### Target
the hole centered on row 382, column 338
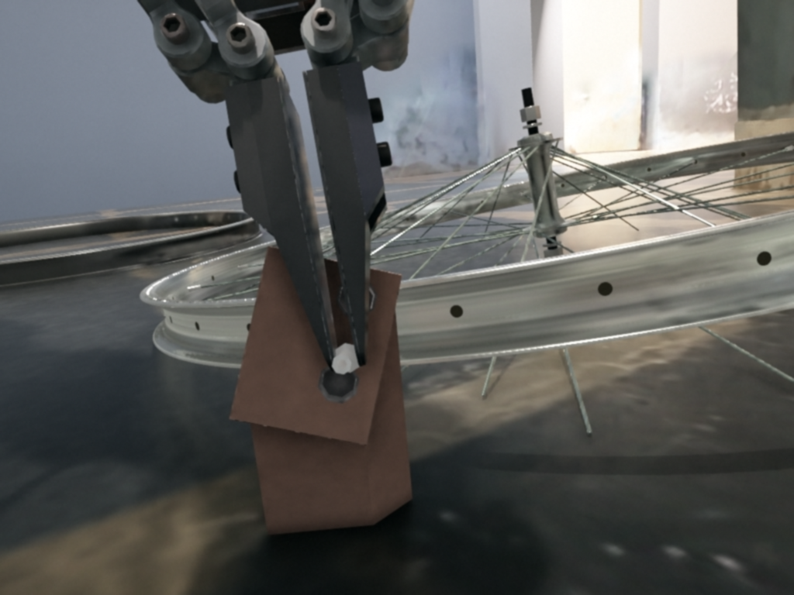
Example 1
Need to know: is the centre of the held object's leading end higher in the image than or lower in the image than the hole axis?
Higher

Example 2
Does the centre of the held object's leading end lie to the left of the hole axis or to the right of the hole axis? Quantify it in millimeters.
2.2 mm right

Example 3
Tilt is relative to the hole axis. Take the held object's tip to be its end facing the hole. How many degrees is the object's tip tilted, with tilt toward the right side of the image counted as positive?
7°

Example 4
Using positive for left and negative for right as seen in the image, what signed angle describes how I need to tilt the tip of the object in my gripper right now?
7°

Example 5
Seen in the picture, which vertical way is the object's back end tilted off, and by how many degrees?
Down, 3°

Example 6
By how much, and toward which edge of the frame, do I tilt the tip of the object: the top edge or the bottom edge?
3° toward the bottom edge

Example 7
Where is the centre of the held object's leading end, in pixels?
[348, 357]

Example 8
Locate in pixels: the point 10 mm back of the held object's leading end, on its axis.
[343, 363]

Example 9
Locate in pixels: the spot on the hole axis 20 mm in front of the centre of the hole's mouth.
[338, 392]

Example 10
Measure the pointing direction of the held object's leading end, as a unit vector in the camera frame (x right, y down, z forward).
[0.02, -0.02, 1.00]

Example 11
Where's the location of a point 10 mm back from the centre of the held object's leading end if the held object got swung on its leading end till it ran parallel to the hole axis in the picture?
[349, 359]

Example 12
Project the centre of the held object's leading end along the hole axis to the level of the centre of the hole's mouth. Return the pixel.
[347, 352]

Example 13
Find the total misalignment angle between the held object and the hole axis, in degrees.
7
